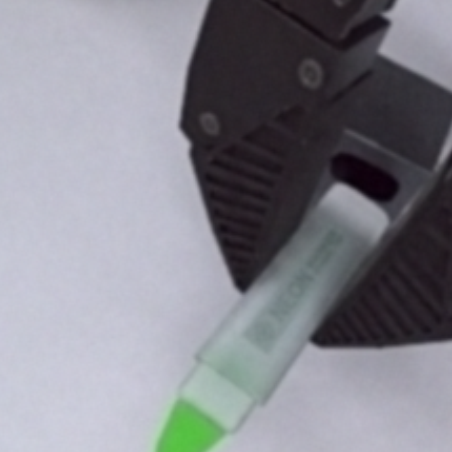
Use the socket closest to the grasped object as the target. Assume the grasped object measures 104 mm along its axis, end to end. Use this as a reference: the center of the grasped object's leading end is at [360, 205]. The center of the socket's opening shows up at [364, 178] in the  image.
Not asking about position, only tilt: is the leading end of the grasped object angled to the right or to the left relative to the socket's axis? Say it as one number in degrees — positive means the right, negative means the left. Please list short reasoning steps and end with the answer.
Leading end at [360, 205]
50 mm back along its center line: [279, 313]
If it were straight, that would be at [303, 327]
The difference has a component of 27.1 px to the left
At about 3.29 px/mm, that's 27.1 / 3.29 = 8.2 mm
Its back end leans asin(8.2 / 50) = 9° that way, so its leading end points to the right
=> 9

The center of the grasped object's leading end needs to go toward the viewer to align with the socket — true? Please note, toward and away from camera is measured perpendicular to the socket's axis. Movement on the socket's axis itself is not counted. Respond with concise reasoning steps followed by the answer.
Leading end at [360, 205], socket at [364, 178]
Gap along the axis ≈ 6.8 mm
Pushed straight in, it lands at [367, 192]
Its miss has a component of 11.0 px away from the viewer
Scale that way ≈ 1.86 px/mm
Offset = 11.0 / 1.86 = 5.9 mm
=> yes
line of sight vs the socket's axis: 49°
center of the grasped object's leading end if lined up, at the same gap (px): [357, 192]
